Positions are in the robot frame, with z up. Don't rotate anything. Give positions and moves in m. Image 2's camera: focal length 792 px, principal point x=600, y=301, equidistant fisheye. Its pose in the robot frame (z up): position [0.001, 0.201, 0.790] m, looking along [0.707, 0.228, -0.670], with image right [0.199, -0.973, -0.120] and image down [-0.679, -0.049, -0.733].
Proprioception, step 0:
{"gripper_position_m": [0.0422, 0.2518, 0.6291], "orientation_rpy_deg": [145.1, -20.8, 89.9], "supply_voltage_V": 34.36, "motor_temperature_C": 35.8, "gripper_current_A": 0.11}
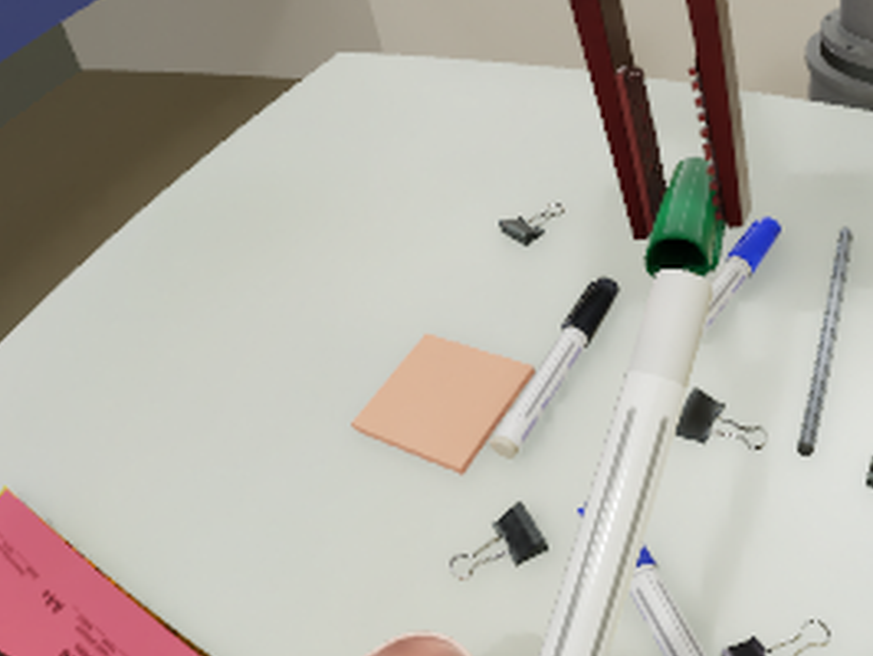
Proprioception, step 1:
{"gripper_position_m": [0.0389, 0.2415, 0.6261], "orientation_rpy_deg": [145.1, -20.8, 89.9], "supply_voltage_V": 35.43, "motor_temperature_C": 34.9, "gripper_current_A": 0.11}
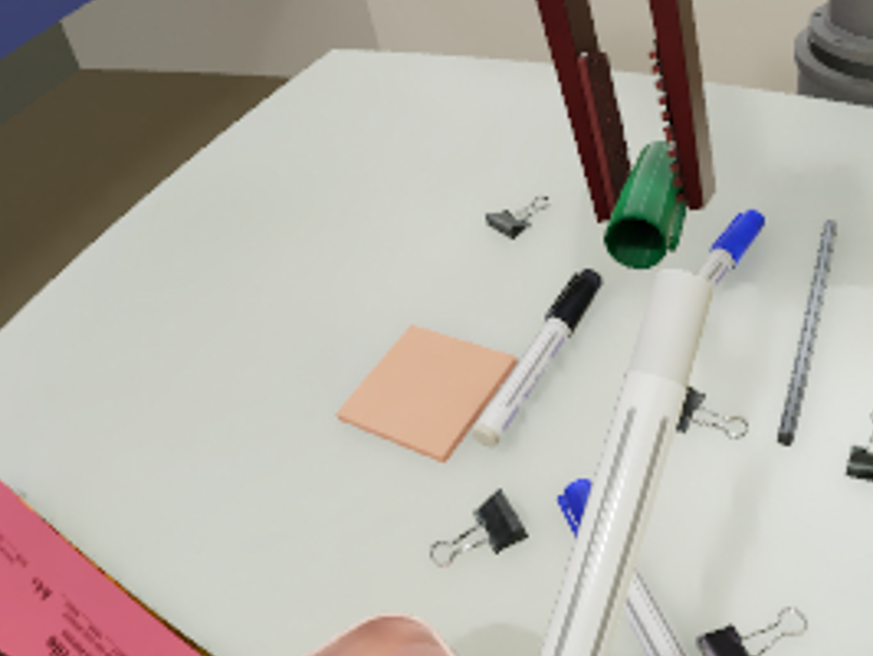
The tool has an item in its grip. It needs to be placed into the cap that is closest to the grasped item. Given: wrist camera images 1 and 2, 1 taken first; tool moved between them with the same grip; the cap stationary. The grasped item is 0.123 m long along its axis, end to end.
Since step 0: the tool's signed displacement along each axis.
[-0.0033, -0.0103, -0.0030]
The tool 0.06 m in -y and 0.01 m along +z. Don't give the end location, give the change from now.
[0.0000, -0.0600, 0.0100]
